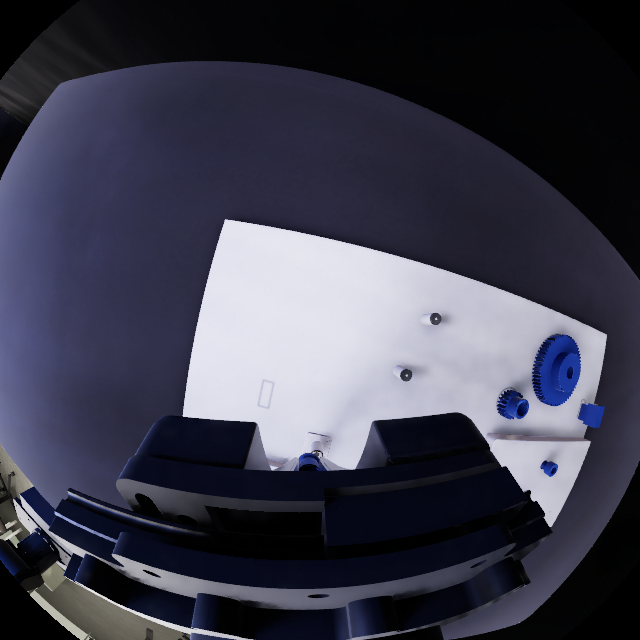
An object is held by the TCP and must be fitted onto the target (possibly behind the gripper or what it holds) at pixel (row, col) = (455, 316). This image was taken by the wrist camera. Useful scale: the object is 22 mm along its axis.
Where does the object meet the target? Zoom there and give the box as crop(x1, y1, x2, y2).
crop(280, 410, 380, 510)
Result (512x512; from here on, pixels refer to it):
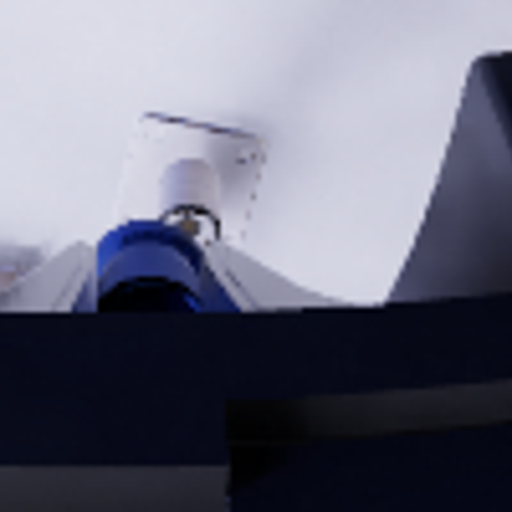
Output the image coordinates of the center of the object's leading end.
[147, 268]
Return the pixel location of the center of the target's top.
[188, 235]
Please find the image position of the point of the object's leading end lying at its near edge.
[150, 216]
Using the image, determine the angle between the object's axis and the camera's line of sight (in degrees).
27°
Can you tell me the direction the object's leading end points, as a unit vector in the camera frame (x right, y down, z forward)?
[-0.05, 0.04, 1.00]
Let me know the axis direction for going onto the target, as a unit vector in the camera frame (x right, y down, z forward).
[0.00, 0.02, 1.00]
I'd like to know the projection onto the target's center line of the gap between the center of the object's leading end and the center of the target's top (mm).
12 mm
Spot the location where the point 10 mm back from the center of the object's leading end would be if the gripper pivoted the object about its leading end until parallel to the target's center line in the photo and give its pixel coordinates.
[143, 309]
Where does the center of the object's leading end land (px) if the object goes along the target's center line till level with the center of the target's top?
[151, 224]
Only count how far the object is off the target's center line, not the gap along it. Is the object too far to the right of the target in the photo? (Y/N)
N
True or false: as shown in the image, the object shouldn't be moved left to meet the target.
True
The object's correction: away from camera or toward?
Away from the camera.
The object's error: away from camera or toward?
Toward the camera.
